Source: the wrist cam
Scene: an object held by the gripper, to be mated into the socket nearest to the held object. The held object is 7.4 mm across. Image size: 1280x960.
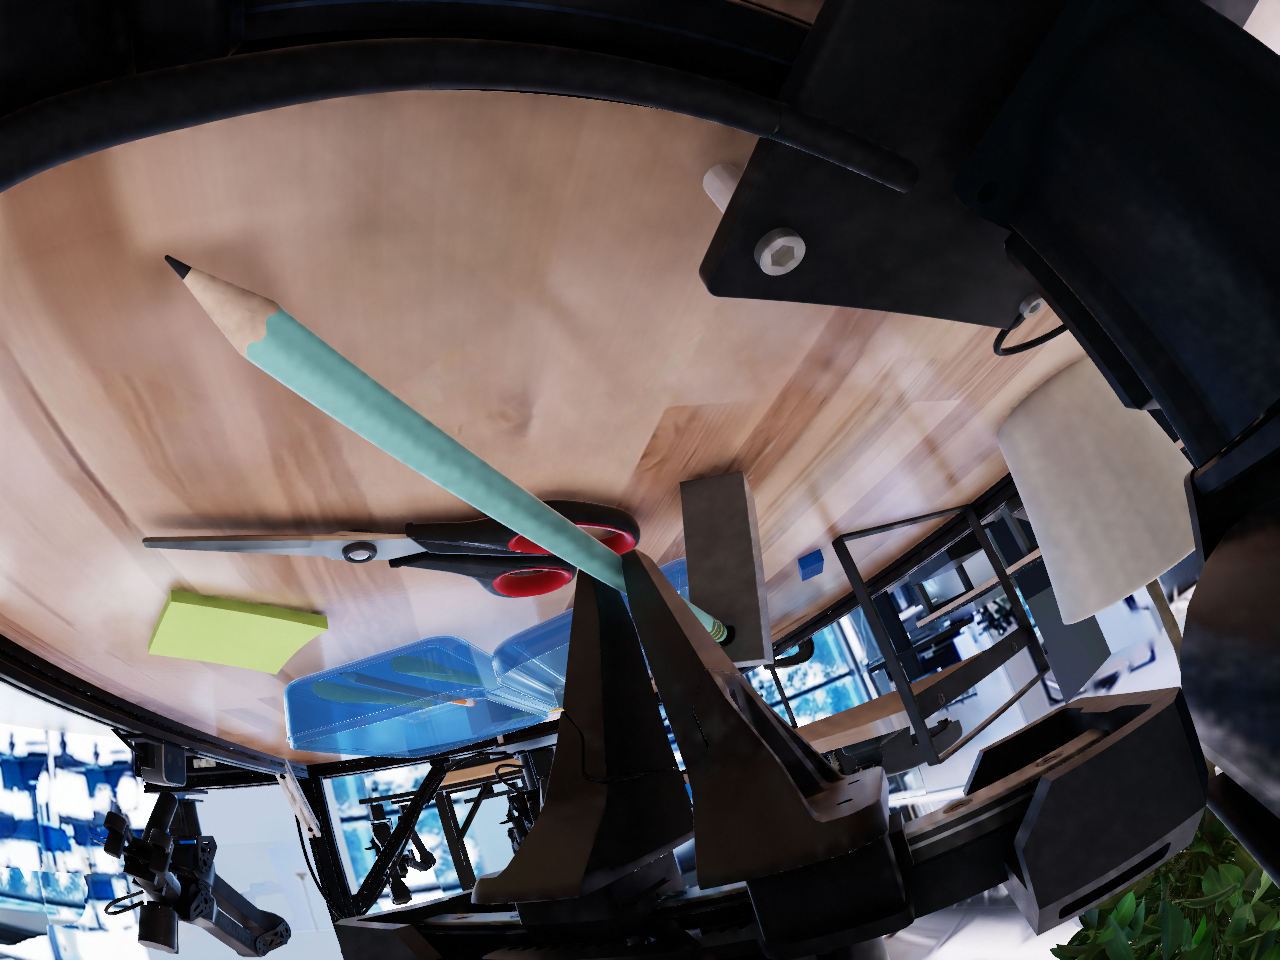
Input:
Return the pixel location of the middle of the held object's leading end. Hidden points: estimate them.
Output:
(719, 633)
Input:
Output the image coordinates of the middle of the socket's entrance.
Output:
(722, 633)
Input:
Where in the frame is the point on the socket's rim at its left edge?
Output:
(708, 634)
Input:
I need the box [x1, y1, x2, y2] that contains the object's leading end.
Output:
[710, 624, 727, 642]
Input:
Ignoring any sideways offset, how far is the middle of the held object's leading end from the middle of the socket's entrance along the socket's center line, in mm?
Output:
Hard to tell when looking along the axis: about 0 to 5 mm. A look from the side would settle it.
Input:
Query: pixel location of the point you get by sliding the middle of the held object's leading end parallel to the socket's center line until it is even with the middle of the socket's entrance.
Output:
(720, 633)
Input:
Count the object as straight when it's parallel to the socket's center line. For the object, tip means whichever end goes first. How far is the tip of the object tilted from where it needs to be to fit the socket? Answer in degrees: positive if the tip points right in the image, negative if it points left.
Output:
+5°
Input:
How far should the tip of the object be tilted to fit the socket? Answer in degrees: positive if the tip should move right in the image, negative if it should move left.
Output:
-5°
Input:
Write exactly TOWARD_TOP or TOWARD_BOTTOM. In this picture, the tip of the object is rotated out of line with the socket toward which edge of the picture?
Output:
TOWARD_BOTTOM
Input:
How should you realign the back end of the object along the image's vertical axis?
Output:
Tilt it down
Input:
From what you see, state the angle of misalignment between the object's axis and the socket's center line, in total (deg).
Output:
7
